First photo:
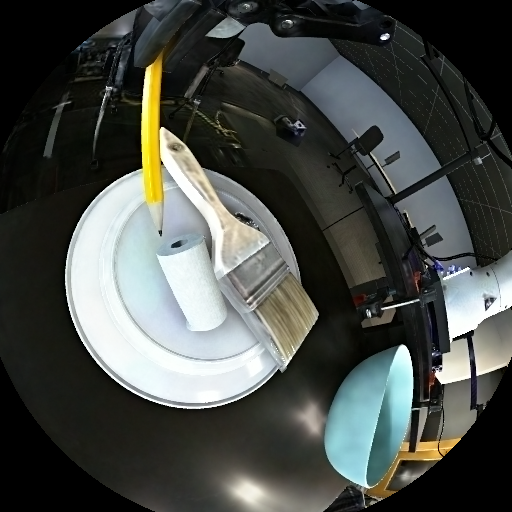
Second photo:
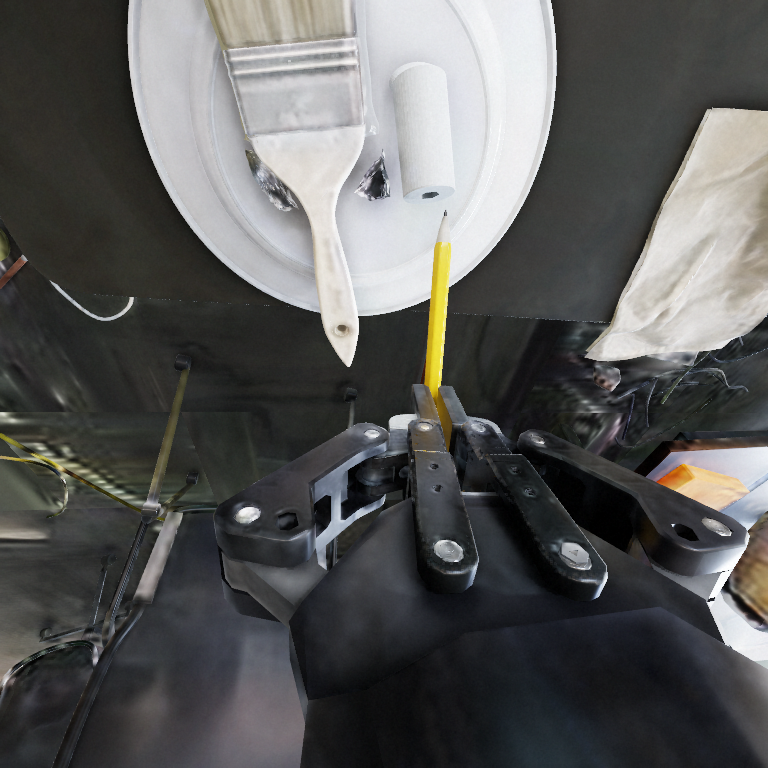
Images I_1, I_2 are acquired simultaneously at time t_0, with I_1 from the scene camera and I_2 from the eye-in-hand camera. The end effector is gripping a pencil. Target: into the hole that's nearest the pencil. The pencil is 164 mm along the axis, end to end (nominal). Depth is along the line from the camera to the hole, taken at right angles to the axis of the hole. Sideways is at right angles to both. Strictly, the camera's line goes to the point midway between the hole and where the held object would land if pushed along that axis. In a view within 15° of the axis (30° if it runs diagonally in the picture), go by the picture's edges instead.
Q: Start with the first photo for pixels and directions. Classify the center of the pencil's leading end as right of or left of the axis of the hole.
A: left
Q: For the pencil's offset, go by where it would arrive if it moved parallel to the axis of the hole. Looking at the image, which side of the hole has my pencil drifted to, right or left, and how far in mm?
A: Left, 6.2 mm
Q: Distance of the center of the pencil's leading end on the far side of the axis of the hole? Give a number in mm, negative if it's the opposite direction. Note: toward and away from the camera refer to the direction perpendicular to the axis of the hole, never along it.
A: -2.2
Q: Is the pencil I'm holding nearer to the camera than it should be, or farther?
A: It's nearer than it should be.
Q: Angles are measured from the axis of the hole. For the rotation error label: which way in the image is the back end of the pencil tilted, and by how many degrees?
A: Right, 9°
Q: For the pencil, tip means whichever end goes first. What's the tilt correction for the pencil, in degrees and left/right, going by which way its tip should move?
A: 9° right
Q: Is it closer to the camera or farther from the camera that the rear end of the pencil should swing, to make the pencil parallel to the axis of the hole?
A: closer
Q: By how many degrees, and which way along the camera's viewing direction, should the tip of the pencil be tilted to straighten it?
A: 5° away from the camera
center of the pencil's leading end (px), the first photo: (161, 236)
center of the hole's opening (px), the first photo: (179, 243)
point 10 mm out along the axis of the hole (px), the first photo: (172, 221)
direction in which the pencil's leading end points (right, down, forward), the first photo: [0.07, 0.94, 0.34]
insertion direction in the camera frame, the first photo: [0.16, 0.87, 0.47]
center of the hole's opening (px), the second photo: (429, 195)
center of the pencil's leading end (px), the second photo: (445, 209)
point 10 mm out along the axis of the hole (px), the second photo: (431, 220)
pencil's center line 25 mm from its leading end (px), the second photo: (441, 271)
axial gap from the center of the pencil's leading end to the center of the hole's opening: 6.3 mm
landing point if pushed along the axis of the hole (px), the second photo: (444, 194)
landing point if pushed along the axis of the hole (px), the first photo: (166, 250)
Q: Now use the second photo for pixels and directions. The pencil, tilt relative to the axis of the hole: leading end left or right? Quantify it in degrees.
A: 10 degrees right
